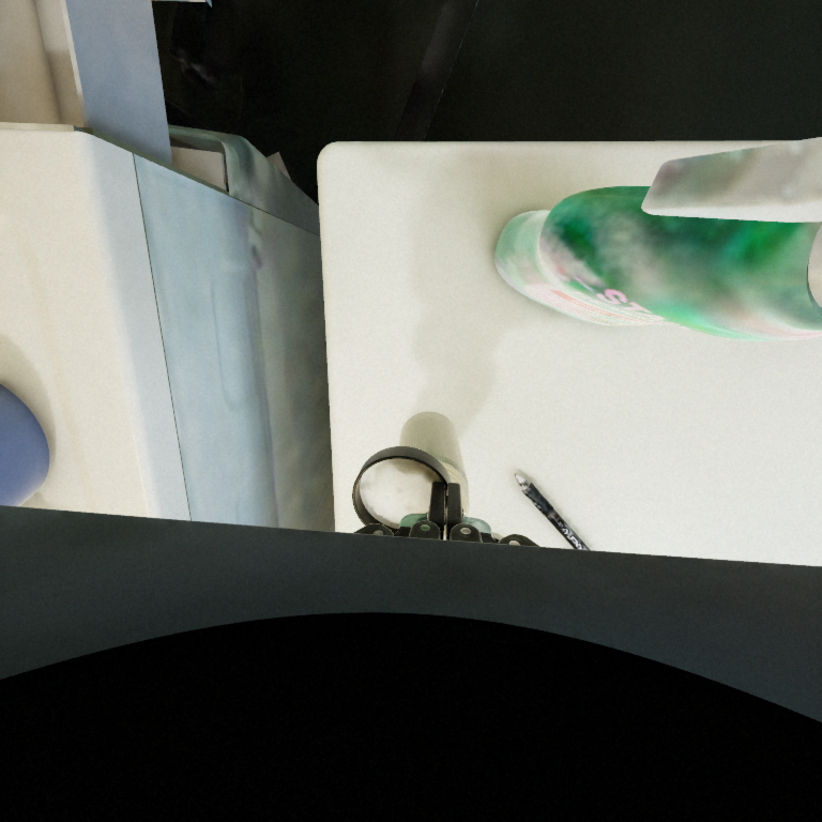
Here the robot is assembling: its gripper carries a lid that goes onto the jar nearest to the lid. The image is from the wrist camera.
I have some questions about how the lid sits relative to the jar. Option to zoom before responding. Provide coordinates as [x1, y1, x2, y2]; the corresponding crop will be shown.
[250, 360, 500, 610]
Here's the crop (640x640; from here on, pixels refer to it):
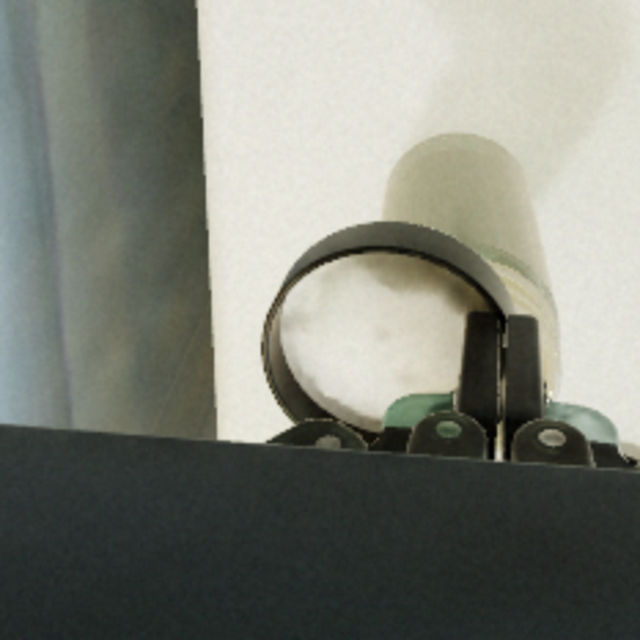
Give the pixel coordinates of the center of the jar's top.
[463, 377]
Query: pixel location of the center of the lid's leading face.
[396, 329]
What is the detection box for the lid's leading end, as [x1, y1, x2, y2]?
[275, 219, 518, 431]
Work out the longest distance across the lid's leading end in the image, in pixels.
245 px
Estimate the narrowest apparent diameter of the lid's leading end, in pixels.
209 px
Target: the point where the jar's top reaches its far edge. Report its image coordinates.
[461, 461]
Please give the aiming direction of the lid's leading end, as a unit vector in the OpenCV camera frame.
[0.11, -0.31, 0.94]
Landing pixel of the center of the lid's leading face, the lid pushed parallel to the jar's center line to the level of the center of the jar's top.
[397, 312]
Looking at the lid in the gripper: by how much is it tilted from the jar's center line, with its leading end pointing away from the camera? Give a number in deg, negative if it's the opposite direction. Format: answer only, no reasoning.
0
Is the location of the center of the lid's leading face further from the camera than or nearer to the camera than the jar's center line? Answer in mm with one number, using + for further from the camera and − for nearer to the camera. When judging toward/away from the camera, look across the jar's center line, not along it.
-16.1
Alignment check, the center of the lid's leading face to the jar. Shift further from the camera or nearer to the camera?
Further
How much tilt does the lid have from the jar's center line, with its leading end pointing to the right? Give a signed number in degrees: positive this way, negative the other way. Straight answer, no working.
5
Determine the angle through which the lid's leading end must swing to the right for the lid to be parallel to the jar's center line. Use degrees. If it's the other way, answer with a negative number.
-5
